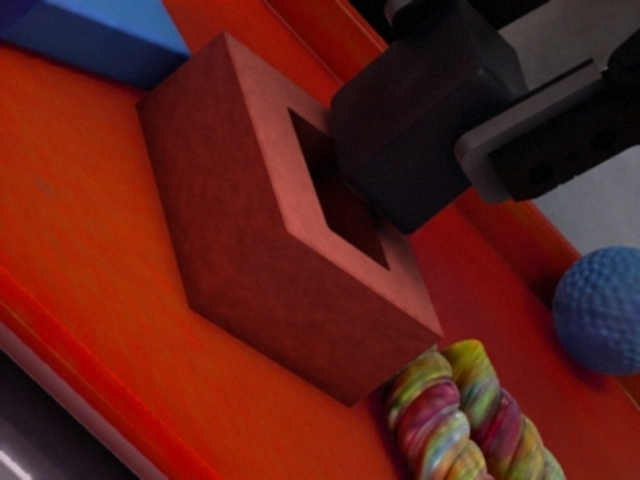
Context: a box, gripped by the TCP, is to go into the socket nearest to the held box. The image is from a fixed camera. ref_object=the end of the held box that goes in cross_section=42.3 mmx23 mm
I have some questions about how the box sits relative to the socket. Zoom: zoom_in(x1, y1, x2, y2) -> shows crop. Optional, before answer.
zoom_in(180, 0, 570, 390)
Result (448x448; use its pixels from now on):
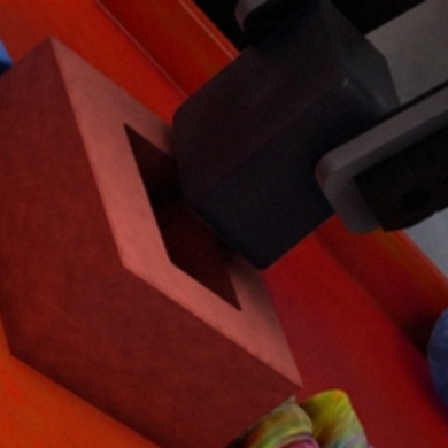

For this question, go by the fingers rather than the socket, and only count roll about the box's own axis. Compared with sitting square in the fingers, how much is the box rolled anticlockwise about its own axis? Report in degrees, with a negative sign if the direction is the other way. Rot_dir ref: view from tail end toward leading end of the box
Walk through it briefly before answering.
Across its leading end, its midline runs from (175, 161) to (248, 225)
Square in the fingers, that would run from (179, 172) to (244, 214)
So it's rolled about 19° clockwise
Answer: -19

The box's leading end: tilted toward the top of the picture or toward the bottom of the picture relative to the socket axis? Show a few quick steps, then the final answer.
Leading end at (212, 193)
30 mm back along its center line: (318, 104)
If it were straight, that would be at (321, 107)
The difference has a component of 4.3 px toward the top of the picture
At about 4.85 px/mm, that's 4.3 / 4.85 = 0.9 mm
Its tail end leans asin(0.9 / 30) = 2° that way, so its leading end points toward the bottom of the picture
Answer: Down

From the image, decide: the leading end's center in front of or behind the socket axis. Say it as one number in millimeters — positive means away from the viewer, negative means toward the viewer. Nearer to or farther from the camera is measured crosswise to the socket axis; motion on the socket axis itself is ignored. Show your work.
Leading end at (212, 193), socket at (181, 215)
Gap along the axis ≈ 3.1 mm
Pushed straight in, it lands at (201, 202)
Its miss has a component of 23.4 px away from the viewer
Scale that way ≈ 1.48 px/mm
Offset = 23.4 / 1.48 = 15.8 mm
Answer: 15.8

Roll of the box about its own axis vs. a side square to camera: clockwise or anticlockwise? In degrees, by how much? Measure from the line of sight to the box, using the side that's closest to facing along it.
27° anticlockwise

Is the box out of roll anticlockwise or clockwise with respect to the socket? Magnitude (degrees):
15° clockwise
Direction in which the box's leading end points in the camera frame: [-0.73, 0.61, 0.33]
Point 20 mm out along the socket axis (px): (255, 157)
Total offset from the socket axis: 15.8 mm
